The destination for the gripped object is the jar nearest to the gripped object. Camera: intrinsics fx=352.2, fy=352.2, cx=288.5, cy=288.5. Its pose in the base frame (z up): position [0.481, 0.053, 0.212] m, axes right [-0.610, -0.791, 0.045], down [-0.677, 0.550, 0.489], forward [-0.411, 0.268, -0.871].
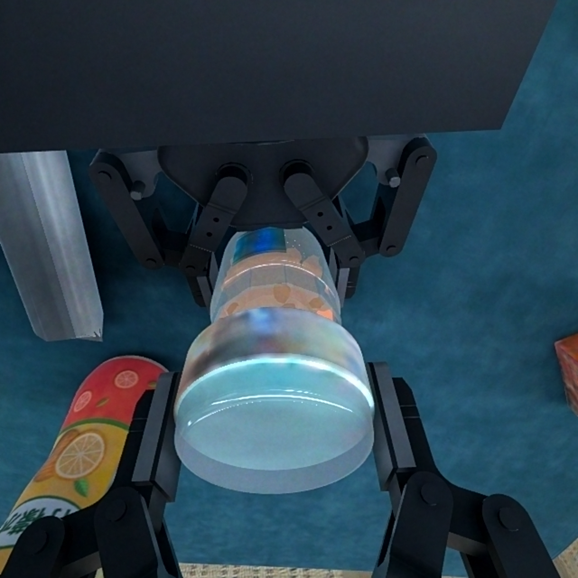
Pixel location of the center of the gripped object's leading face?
(275, 372)

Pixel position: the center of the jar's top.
(276, 342)

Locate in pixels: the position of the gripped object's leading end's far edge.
(276, 420)

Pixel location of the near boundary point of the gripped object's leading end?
(273, 305)

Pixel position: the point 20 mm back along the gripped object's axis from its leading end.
(275, 418)

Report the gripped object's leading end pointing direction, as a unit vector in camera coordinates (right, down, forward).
[-0.03, -0.62, 0.79]

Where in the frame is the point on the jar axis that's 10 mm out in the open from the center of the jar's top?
(276, 357)

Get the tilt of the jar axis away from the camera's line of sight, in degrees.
38°

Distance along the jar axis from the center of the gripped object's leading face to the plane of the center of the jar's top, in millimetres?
23.6 mm

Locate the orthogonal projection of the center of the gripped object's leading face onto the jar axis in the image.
(277, 379)

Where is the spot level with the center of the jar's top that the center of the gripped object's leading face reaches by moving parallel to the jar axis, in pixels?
(274, 335)

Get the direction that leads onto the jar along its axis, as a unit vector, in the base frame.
[0.00, 0.00, -1.00]

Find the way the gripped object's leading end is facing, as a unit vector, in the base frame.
[0.11, -0.10, -0.99]

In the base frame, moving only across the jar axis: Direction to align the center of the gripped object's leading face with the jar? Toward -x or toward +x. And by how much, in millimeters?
-x, 3.7 mm

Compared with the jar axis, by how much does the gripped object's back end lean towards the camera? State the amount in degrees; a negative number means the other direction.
-9

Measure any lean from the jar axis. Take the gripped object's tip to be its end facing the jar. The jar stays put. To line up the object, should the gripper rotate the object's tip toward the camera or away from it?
Rotate the tip 9° away from the camera.

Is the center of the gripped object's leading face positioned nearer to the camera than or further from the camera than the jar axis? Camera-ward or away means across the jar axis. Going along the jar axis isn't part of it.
Nearer

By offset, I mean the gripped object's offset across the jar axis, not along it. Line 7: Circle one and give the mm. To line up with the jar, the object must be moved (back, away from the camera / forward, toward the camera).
Back, away from the camera, 4.1 mm

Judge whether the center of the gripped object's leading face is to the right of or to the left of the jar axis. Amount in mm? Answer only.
Left, 0.8 mm

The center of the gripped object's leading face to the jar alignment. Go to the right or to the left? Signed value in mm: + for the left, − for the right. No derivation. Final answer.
-0.8

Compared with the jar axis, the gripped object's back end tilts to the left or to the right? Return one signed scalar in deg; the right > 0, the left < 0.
-1
